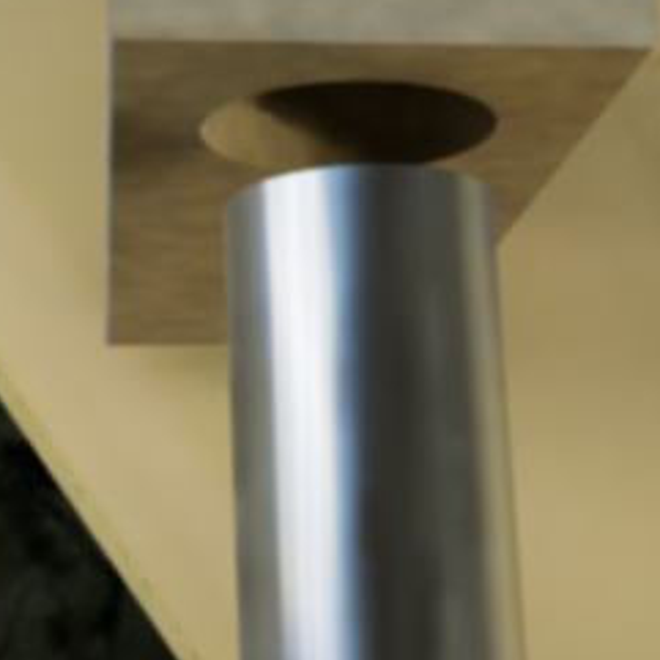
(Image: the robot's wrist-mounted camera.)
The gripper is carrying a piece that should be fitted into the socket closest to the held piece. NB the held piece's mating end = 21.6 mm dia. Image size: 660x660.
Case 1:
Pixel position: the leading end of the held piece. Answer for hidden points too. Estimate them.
(358, 200)
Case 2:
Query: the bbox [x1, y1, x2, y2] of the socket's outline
[200, 80, 496, 172]
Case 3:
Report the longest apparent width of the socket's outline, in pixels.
296
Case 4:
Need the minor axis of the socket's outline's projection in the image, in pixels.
91
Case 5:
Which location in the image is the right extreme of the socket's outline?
(496, 124)
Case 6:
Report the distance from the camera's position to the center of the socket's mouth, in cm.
15.6 cm
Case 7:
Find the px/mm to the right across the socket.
12.0
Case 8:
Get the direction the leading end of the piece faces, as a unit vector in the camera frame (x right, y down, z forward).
[-0.07, -0.96, 0.27]
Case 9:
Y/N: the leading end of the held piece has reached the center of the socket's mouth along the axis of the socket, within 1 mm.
No
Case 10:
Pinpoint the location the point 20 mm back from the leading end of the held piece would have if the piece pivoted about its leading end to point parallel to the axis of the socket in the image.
(367, 448)
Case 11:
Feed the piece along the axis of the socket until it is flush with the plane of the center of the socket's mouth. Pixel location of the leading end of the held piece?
(354, 115)
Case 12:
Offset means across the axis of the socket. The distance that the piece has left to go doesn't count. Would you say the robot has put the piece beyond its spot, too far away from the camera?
No
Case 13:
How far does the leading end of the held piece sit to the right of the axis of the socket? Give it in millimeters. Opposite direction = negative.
0
